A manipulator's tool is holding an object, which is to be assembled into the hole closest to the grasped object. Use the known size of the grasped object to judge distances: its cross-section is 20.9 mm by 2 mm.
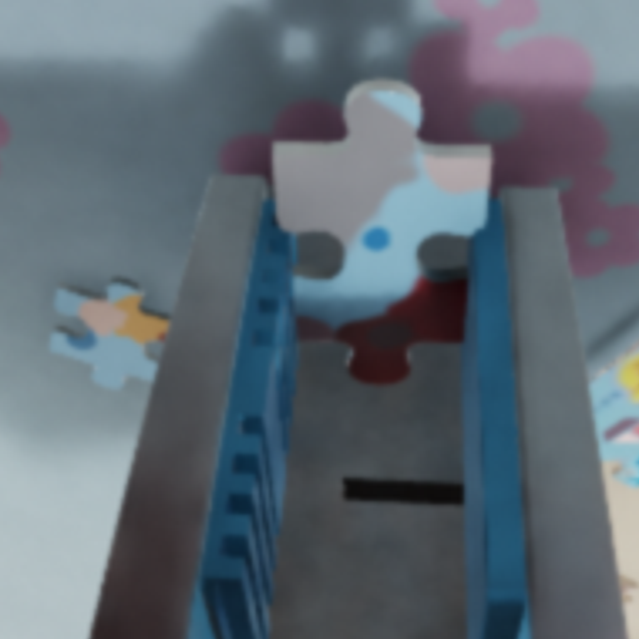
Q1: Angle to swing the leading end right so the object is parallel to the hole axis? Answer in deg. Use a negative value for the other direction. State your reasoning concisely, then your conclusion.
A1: Leading end at (379, 380)
30 mm back along its center line: (381, 184)
If it were straight, that would be at (378, 188)
The difference has a component of 2.8 px right
At about 10.26 px/mm, that's 2.8 / 10.26 = 0.3 mm
Its tail end leans asin(0.3 / 30) = 1° that way, so its leading end points left
Final answer: +1
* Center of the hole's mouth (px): (427, 492)
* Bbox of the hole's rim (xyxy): [340, 477, 513, 506]
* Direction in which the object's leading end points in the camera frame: [-0.05, 0.83, 0.56]
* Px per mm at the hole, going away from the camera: 6.3
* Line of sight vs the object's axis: 39 degrees
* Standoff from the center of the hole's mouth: 22.3 mm
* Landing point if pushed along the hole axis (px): (380, 483)
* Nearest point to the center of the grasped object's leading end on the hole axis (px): (432, 390)
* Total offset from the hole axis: 6.4 mm
